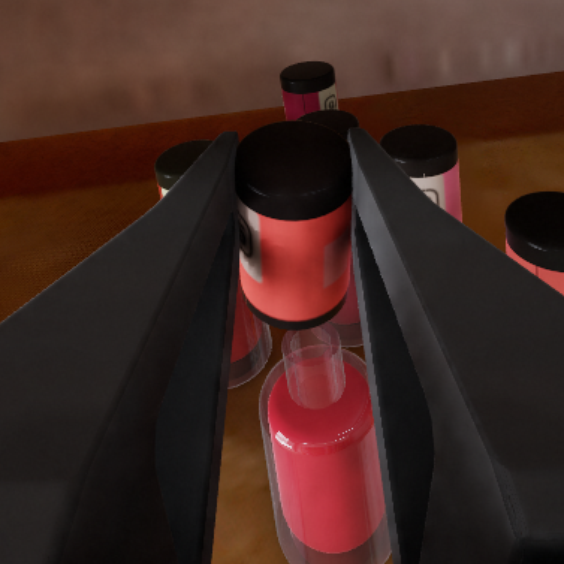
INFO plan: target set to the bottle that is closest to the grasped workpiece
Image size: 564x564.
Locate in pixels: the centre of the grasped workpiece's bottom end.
(295, 282)
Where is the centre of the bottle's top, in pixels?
(310, 341)
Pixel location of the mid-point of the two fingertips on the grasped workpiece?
(293, 155)
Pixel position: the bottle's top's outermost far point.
(307, 319)
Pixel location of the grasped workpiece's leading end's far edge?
(290, 241)
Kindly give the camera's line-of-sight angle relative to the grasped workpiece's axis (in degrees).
41.4°
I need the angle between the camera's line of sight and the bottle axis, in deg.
46.6°
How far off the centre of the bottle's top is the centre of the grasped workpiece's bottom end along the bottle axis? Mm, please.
21.9 mm
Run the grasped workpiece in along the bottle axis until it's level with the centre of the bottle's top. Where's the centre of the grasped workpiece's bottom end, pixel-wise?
(308, 370)
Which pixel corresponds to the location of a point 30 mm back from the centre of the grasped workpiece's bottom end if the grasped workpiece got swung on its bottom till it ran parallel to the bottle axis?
(274, 147)
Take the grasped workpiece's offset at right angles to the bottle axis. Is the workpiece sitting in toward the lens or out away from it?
in
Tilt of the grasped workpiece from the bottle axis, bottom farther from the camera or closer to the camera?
Farther
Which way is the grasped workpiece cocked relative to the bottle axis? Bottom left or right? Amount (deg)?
Left, 5.9°
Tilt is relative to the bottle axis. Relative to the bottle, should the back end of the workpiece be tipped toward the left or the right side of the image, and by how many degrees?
Toward the left side, 5.9 degrees
